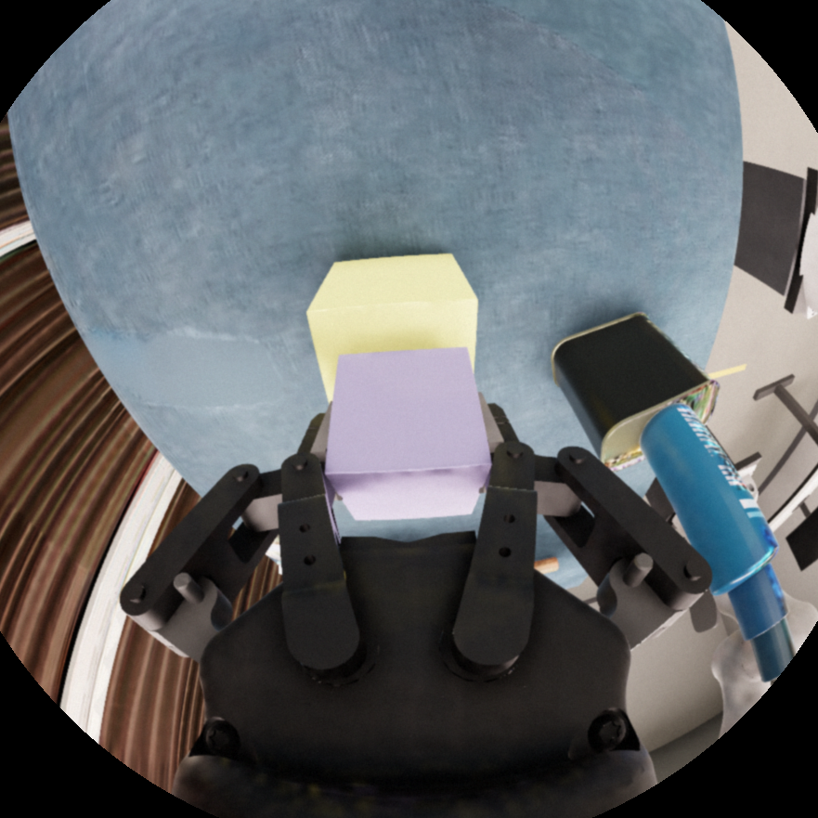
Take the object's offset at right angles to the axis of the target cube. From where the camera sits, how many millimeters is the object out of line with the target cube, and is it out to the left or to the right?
4 mm, to the right

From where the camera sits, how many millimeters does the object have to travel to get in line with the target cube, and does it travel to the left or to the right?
4 mm, to the left

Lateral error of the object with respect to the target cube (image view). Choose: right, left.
Right

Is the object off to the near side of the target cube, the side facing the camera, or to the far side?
far

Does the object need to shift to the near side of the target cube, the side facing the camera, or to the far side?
near

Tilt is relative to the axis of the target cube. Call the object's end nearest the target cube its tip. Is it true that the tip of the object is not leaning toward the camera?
No

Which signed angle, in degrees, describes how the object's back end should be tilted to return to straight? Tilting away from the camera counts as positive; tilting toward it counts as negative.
-12.6°

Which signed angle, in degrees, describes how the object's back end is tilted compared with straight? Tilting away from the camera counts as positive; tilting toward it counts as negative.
+12.6°
